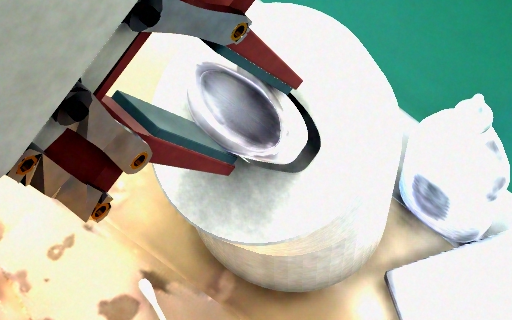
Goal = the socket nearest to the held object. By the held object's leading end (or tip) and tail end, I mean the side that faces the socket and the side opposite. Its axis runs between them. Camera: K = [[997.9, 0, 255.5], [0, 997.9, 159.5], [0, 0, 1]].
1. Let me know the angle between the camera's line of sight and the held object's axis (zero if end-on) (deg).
26.6°

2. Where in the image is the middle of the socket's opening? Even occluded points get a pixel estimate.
x=261, y=121

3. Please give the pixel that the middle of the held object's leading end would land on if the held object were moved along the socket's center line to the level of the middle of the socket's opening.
x=256, y=118

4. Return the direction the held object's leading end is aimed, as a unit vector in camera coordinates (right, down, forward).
[0.39, 0.16, 0.90]

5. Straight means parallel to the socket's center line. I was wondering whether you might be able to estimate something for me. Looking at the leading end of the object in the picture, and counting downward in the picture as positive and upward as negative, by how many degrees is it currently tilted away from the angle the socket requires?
-2.1°

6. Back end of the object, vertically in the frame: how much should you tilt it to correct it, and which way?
2.1°, up

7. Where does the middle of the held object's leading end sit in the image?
x=251, y=114

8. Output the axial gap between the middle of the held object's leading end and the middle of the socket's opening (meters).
0.0057 m

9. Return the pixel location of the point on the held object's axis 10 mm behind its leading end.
x=240, y=108

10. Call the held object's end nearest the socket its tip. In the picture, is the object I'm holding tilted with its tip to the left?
No

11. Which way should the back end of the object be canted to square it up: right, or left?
It should be canted right.

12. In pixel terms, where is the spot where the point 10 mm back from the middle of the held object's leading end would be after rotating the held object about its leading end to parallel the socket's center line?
x=242, y=107

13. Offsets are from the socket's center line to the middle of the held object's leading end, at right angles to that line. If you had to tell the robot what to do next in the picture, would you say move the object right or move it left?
I'd say move it right.

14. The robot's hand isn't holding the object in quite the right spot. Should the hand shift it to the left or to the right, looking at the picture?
It should shift it to the right.

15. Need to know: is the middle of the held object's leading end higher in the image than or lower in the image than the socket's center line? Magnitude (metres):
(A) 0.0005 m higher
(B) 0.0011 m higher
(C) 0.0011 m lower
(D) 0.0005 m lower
B

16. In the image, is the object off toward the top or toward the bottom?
Top

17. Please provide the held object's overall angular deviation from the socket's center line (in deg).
5.0°
